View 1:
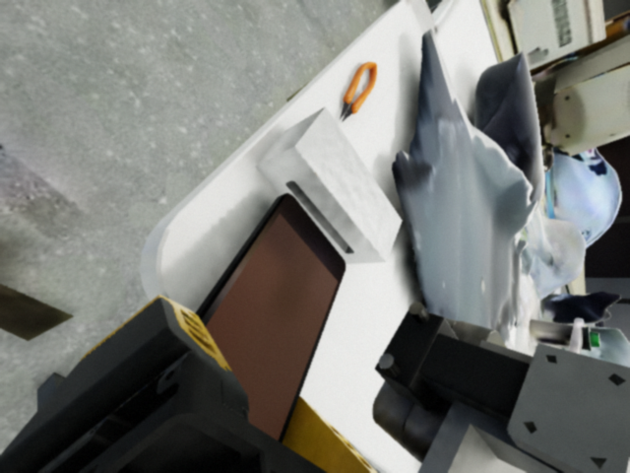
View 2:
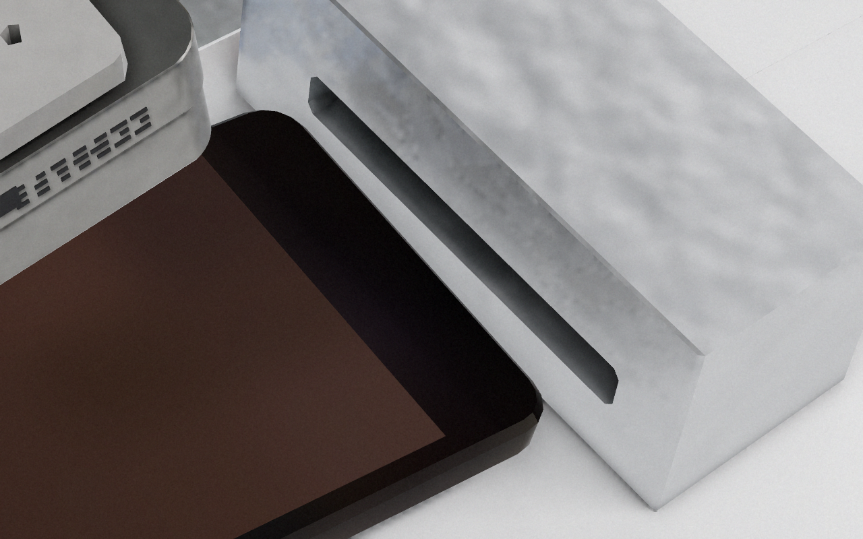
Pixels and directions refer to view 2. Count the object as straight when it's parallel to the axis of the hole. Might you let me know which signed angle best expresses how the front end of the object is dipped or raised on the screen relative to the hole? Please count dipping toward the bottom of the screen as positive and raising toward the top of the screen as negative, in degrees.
+7°
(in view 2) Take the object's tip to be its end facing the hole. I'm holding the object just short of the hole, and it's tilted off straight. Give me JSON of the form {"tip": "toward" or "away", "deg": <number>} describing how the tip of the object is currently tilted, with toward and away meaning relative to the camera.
{"tip": "away", "deg": 7}
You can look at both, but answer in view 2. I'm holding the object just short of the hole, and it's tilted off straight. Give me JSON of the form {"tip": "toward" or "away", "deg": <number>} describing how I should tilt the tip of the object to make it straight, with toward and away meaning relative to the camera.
{"tip": "toward", "deg": 7}
